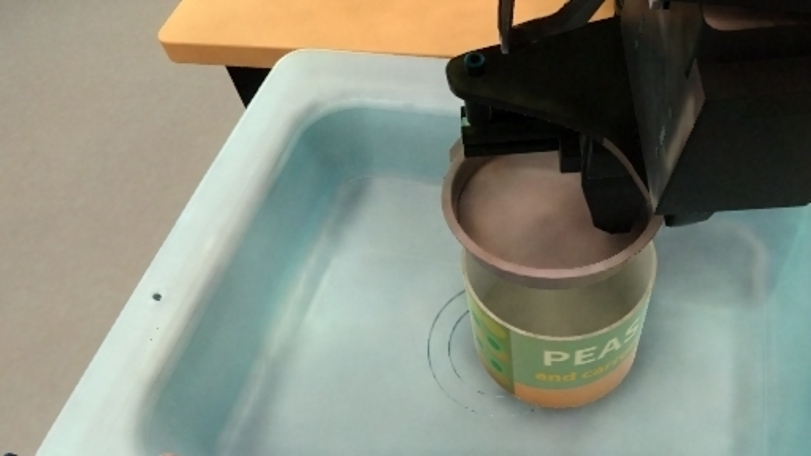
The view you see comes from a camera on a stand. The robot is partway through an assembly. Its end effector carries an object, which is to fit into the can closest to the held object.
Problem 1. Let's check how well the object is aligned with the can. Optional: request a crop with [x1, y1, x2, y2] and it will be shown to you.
[350, 86, 720, 456]
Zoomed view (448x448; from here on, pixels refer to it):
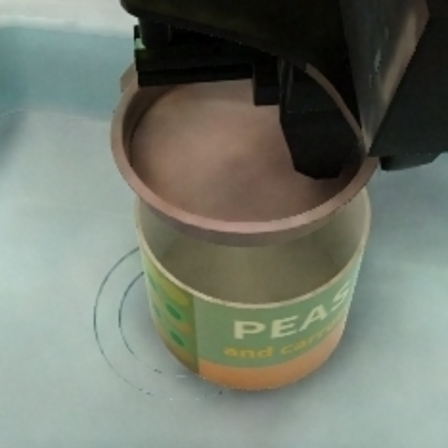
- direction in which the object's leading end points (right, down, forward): [0.14, 0.65, 0.75]
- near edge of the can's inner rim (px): [247, 304]
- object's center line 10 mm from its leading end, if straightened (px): [241, 129]

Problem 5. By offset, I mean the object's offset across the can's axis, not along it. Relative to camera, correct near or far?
Near
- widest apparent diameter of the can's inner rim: 227 px
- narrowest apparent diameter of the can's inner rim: 184 px

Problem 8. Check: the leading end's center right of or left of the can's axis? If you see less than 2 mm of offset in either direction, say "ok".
left

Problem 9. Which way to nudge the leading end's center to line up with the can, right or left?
right
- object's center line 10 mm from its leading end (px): [241, 127]
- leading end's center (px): [240, 153]
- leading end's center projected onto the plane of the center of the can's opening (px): [240, 192]

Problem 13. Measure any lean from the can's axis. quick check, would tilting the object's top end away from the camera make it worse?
yes

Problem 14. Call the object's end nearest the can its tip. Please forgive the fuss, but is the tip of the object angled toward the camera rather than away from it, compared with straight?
Yes
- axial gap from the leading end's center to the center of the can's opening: 0.0175 m
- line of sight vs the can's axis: 34°
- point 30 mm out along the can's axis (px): [251, 135]
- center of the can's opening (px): [249, 204]
